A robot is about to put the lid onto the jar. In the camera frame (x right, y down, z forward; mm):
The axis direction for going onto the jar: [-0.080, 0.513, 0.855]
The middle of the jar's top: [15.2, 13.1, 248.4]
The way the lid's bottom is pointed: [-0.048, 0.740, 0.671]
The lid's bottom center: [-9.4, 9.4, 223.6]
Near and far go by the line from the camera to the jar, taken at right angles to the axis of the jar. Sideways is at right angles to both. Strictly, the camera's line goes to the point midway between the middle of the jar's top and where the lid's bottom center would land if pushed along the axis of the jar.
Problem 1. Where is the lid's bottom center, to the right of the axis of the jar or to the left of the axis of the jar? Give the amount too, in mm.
24 mm left

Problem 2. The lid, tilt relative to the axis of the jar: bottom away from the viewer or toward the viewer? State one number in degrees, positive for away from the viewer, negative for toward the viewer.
-16

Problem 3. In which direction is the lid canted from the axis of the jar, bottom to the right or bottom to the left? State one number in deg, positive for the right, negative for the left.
+4

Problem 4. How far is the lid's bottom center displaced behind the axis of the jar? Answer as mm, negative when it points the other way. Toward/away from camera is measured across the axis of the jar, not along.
-14
